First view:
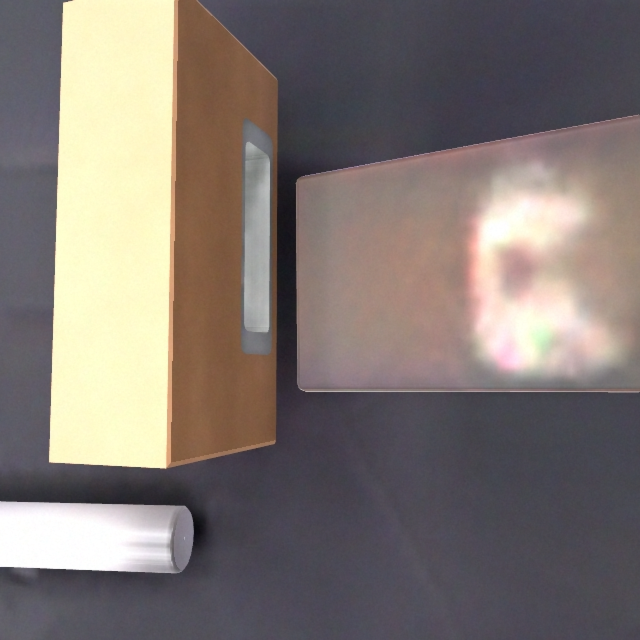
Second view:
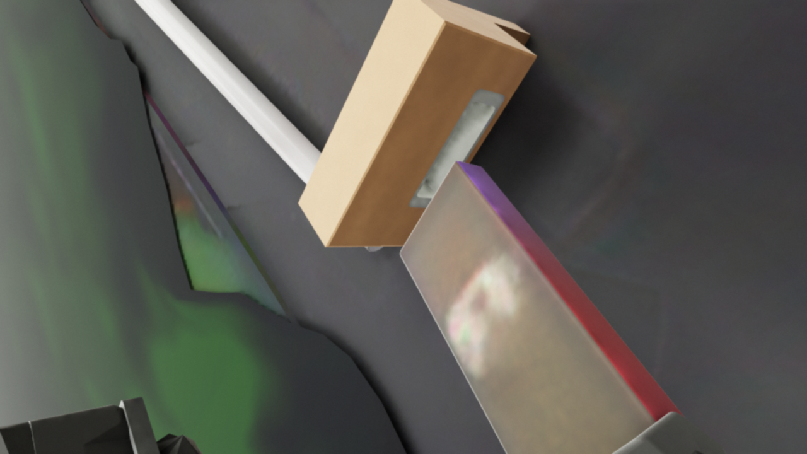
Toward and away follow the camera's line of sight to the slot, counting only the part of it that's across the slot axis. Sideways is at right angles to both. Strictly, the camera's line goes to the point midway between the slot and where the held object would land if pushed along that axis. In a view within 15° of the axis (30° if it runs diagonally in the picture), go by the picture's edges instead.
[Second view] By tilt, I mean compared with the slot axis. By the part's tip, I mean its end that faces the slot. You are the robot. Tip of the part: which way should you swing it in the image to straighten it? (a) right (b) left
b
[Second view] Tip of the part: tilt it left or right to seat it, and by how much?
Left by 5°
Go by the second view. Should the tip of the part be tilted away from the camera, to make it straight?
No
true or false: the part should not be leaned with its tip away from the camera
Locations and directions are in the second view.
true
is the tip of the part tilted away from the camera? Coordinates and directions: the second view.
yes
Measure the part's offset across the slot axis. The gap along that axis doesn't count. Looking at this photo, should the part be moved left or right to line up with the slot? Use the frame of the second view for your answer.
It should be moved right.
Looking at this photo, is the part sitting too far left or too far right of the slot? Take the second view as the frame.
It's sitting too far left.
